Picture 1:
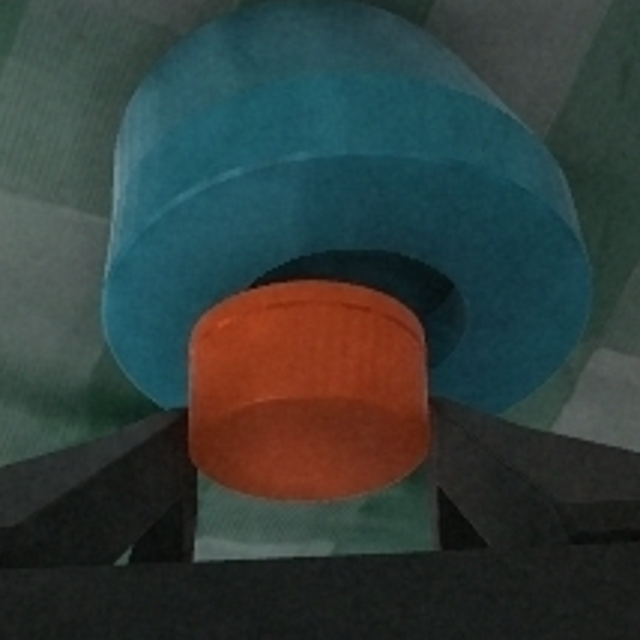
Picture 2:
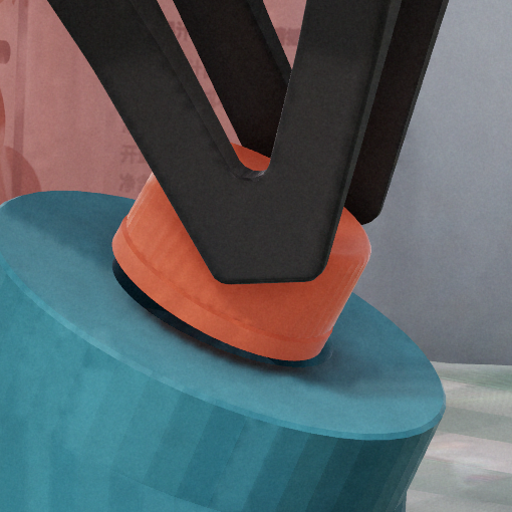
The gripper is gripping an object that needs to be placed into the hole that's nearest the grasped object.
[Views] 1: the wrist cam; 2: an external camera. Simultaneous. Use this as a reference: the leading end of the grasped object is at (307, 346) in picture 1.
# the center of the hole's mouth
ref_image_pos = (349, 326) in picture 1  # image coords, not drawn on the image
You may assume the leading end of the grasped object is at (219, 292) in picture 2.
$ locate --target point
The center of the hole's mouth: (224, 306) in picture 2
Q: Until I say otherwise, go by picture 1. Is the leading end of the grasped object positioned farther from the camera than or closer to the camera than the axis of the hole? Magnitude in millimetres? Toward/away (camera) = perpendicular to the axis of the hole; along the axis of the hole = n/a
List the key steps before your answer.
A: Picture 1: leading end at (307, 346), hole at (349, 326)
Picture 2: leading end at (219, 292), hole at (224, 306)
Let g be the gap along the axis, d the offset away from picture 1's camera, and s the offset to the right in picture 1
s ≈ -6.0 mm
In picture 1 it looks 2.5 mm out along the axis: 0.8 g + 0.6 d + 0.01 s = 2.5
In picture 2 it looks -1.4 mm across the axis (right is positive): 0.99 d + 0.15 s = -1.4
Solving: g = 3.6 mm, d = -0.5 mm
So: 0.5 mm closer
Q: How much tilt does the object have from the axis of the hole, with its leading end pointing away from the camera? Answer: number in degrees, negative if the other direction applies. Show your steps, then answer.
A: Leading end at (307, 346)
10 mm back along its center line: (309, 410)
If it were straight, that would be at (309, 407)
The difference has a component of 3.7 px farther from the camera
At about 4.12 px/mm, that's 3.7 / 4.12 = 0.9 mm
Its tail end leans asin(0.9 / 10) = 5° that way, so its leading end points closer to the camera
So: -5
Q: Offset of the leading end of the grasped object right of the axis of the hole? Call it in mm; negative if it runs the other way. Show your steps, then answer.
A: Leading end at (307, 346), hole at (349, 326)
Gap along the axis ≈ 3.7 mm
Pushed straight in, it lands at (307, 326)
Its miss has a component of 42.0 px left
Scale that way ≈ 6.96 px/mm
Offset = 42.0 / 6.96 = 6.0 mm
So: -6.0
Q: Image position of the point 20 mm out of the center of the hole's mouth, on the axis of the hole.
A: (356, 448)
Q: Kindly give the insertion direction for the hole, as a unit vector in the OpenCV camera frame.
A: [-0.05, -0.70, 0.71]
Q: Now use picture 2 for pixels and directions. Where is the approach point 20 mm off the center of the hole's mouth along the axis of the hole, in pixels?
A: (277, 183)
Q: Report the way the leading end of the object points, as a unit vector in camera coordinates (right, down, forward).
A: [-0.49, 0.82, 0.30]
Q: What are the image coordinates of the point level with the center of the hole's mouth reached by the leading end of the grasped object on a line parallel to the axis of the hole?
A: (209, 314)
